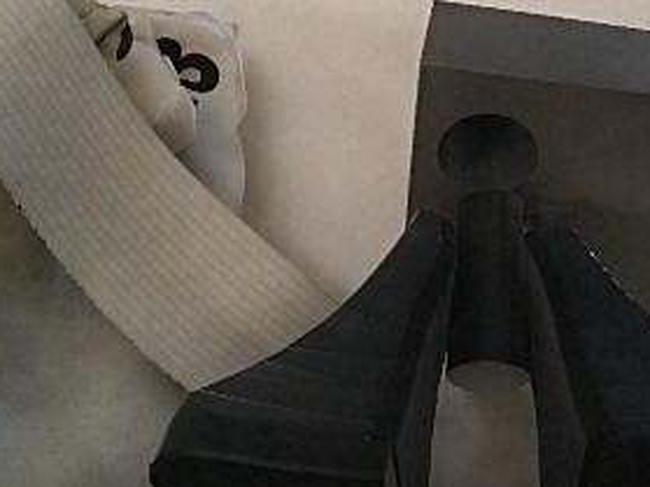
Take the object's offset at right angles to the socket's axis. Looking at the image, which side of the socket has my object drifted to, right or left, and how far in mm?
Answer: Right, 0.9 mm
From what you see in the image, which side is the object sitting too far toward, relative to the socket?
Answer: The right
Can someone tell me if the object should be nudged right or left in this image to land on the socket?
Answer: It should be nudged left.
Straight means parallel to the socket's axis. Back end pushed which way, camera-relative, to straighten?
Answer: Toward the camera.
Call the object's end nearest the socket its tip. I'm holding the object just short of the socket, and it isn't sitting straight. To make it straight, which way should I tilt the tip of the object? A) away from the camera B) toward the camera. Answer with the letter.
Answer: A
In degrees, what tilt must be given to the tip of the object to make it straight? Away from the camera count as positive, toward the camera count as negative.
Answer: +9°
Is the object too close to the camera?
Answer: No.
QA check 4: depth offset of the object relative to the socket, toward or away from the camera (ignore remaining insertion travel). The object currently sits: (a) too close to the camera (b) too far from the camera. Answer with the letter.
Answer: b
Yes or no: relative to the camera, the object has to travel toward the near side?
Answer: Yes
